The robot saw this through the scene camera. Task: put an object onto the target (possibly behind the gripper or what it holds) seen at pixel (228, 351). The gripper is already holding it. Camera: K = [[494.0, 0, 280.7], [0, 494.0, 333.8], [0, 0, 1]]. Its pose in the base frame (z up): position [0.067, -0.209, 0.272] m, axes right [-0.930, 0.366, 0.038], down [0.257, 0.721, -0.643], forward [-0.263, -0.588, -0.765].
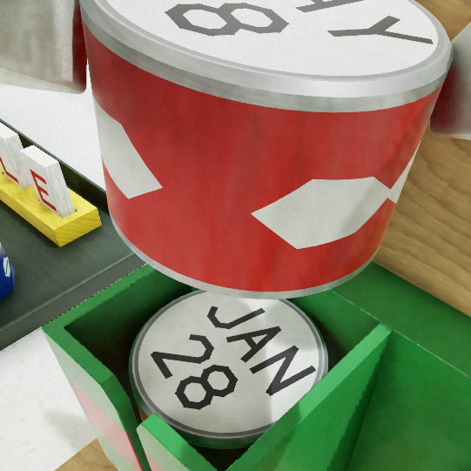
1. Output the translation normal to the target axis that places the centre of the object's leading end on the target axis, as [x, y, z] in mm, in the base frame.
[6.1, -1.4, 0.0]
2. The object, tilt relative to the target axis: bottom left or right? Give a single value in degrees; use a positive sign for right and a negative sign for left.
-6.3
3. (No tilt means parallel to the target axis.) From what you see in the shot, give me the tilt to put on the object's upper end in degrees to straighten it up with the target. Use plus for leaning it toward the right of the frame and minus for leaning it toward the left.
-6.3°
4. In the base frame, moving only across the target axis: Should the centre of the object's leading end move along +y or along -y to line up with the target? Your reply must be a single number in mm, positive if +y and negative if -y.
-1.4
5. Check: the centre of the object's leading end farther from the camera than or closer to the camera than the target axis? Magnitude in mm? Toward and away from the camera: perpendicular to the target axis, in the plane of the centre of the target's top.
0.4 mm farther
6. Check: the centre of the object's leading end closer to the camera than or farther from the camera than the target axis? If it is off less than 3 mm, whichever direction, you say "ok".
ok
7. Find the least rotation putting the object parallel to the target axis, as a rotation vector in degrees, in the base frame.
[3, 6, 0]
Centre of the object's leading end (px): (250, 205)
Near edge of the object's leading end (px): (257, 304)
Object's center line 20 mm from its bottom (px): (262, 107)
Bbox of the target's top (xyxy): [128, 283, 325, 440]
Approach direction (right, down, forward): [-0.04, 0.64, 0.76]
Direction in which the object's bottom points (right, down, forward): [-0.15, 0.63, 0.76]
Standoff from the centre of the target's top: 46.8 mm
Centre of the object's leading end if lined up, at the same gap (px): (218, 207)
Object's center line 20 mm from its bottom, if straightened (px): (249, 106)
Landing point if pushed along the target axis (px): (251, 349)
